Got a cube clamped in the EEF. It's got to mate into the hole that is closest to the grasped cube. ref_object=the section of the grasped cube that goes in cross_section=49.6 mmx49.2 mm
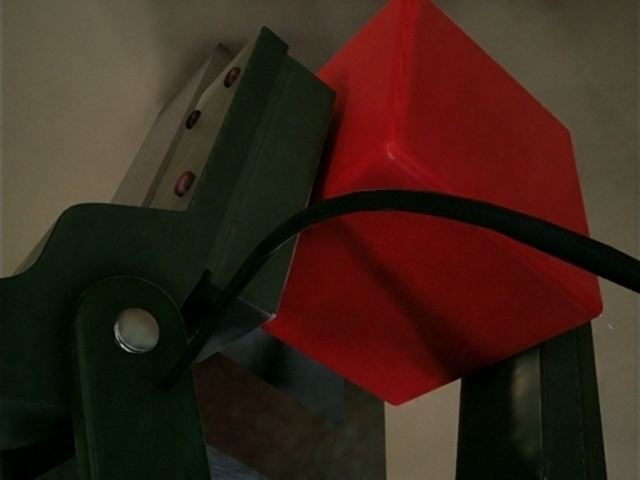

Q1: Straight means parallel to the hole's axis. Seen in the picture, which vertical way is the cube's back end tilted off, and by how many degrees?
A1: Down, 2°
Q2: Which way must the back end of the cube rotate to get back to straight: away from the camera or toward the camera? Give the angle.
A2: Away from the camera, 10°
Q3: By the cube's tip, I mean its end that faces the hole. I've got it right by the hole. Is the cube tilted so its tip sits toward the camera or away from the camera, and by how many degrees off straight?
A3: Tip away from the camera, 10°
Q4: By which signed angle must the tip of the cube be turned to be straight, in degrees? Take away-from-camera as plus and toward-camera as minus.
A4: -10°
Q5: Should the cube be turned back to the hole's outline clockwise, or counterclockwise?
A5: clockwise
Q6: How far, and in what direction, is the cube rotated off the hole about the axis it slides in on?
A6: 2 degrees counterclockwise
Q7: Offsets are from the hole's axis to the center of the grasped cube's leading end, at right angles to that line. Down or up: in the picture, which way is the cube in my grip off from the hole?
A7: down
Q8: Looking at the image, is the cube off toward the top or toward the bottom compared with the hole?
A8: It's off toward the bottom of the image.
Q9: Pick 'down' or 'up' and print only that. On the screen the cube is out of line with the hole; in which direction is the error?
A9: down
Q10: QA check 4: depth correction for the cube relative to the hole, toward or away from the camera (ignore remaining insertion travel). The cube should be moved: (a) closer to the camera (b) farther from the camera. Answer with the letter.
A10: b
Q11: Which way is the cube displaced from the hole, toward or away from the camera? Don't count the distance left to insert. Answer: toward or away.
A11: toward
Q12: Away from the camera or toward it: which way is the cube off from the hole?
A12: toward
